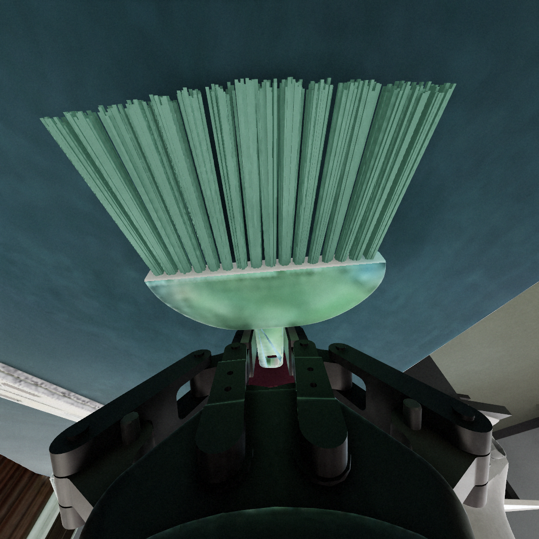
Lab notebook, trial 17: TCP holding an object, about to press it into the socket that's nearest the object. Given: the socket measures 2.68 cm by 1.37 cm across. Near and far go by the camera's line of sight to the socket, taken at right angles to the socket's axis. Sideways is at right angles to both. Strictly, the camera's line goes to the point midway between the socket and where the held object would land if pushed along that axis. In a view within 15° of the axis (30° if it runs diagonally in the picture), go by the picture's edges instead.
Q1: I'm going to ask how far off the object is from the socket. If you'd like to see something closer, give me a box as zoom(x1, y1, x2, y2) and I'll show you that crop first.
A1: zoom(210, 300, 350, 440)
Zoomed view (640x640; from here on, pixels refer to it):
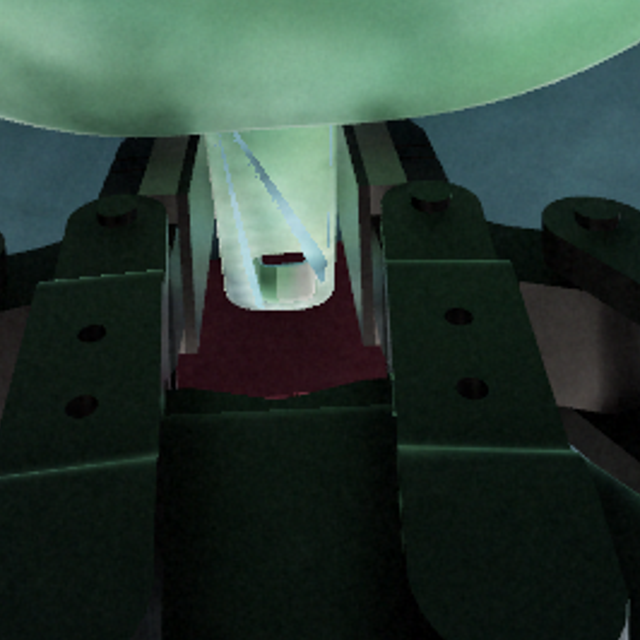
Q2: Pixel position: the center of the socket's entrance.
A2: [259, 431]
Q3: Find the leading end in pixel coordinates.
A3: [281, 290]
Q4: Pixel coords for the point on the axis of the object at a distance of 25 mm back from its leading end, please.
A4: [279, 236]
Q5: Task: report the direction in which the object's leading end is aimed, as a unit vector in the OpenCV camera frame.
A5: [0.03, 0.74, 0.67]
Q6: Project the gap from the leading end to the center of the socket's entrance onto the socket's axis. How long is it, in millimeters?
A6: 35.5 mm
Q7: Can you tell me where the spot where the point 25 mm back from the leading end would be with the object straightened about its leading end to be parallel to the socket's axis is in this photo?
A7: [253, 224]
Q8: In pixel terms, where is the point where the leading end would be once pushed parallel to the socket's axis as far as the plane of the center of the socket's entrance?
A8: [315, 368]
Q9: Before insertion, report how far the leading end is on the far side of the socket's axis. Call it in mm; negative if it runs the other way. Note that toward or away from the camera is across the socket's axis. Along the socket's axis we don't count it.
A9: +4.9
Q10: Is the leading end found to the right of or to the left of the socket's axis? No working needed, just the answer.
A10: right
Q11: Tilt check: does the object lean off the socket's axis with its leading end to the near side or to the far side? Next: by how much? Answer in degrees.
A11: 11° to the far side
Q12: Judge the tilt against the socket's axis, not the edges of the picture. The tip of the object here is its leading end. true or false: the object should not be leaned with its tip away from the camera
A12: true
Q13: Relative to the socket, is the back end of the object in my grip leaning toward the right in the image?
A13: Yes
